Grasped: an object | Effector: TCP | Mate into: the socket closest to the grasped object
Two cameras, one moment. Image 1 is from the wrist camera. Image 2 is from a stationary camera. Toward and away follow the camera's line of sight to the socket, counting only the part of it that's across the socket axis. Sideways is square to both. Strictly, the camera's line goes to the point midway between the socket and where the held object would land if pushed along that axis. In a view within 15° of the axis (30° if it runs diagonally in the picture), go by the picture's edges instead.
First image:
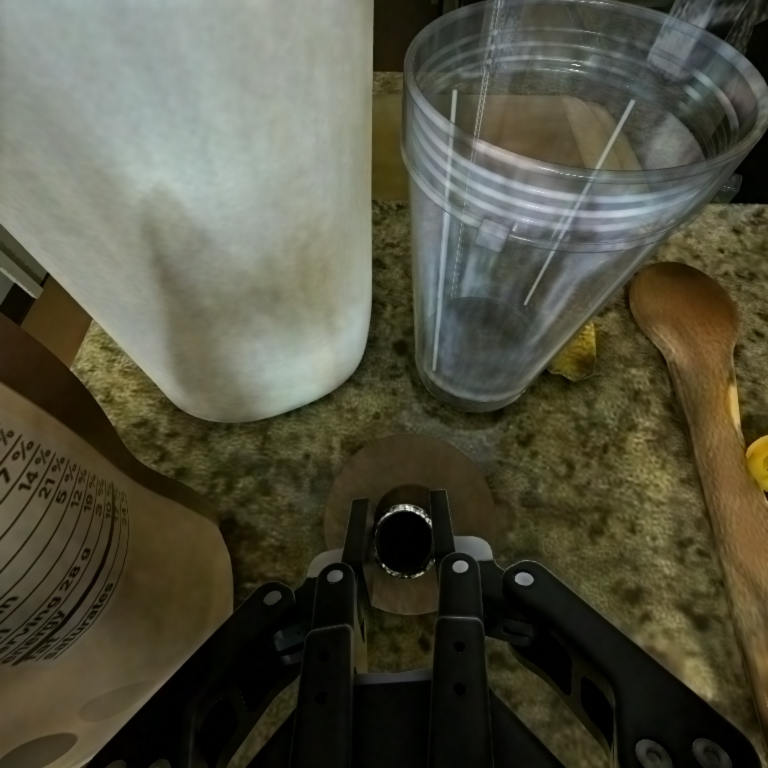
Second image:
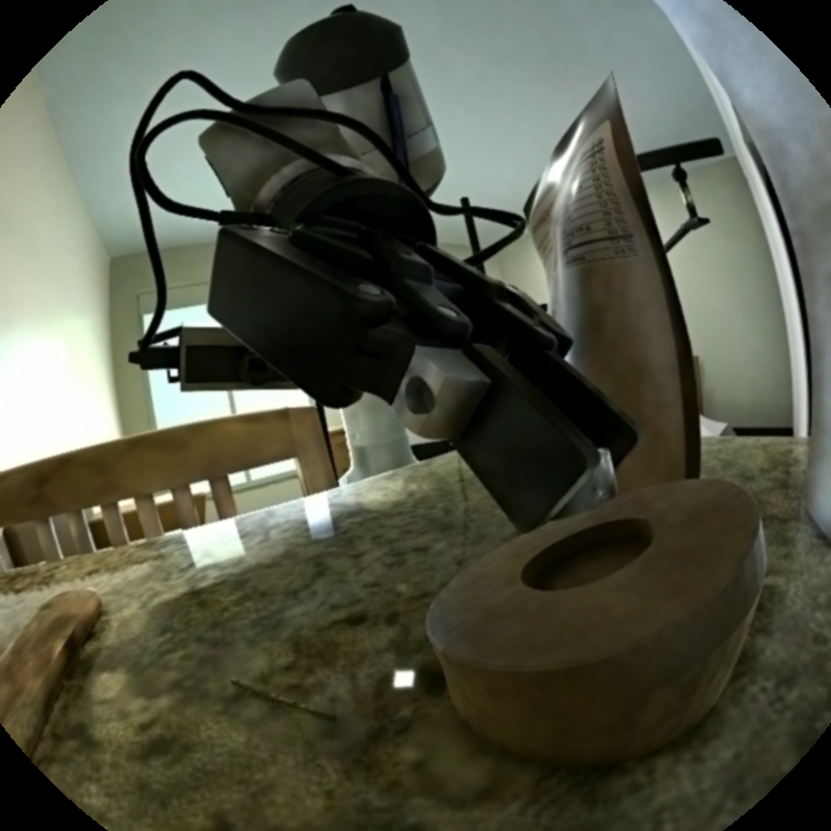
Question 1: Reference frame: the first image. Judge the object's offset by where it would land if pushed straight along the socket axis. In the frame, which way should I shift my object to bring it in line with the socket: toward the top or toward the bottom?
top

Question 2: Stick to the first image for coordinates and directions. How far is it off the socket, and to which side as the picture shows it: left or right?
3.1 mm to the left

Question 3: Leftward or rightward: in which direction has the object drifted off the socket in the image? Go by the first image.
Leftward

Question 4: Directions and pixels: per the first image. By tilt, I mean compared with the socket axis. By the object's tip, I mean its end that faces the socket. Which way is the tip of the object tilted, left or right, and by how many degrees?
Right, 8 degrees

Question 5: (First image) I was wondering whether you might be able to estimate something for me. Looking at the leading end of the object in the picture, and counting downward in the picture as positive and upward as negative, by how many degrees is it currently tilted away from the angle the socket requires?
+4°

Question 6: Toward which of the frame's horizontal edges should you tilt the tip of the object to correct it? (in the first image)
Toward the top edge

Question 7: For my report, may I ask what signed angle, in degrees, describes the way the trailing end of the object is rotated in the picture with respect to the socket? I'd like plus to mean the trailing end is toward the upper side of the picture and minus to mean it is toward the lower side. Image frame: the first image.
+4°
